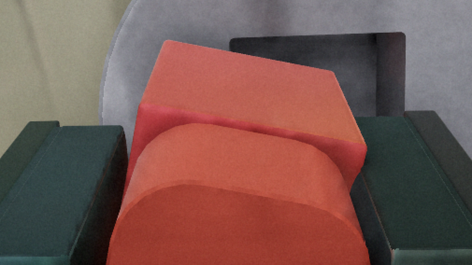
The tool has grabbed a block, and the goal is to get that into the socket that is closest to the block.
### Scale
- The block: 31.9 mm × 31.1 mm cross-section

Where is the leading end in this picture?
[232, 138]

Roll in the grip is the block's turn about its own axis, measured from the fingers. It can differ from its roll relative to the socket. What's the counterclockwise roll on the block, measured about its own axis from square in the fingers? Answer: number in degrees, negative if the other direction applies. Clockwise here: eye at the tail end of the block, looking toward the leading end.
-12

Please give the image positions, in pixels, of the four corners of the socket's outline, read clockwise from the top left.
[228, 38], [406, 31], [403, 199], [235, 205]

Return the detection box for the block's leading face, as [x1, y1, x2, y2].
[134, 38, 335, 232]

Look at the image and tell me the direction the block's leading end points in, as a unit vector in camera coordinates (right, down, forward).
[0.01, -0.24, 0.97]

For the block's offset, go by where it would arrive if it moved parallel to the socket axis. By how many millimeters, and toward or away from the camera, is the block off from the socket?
3.4 mm toward the camera.

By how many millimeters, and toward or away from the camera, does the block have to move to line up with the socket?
3.4 mm away from the camera.

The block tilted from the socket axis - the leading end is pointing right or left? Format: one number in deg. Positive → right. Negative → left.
1

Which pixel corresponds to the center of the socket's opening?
[318, 120]

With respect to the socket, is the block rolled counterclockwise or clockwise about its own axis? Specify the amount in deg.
13 degrees clockwise

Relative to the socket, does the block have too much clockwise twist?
Yes.

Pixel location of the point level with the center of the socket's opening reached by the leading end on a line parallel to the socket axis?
[232, 119]

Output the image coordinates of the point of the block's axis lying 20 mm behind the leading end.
[232, 180]

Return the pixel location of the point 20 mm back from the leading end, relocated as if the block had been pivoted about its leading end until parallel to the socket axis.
[233, 179]
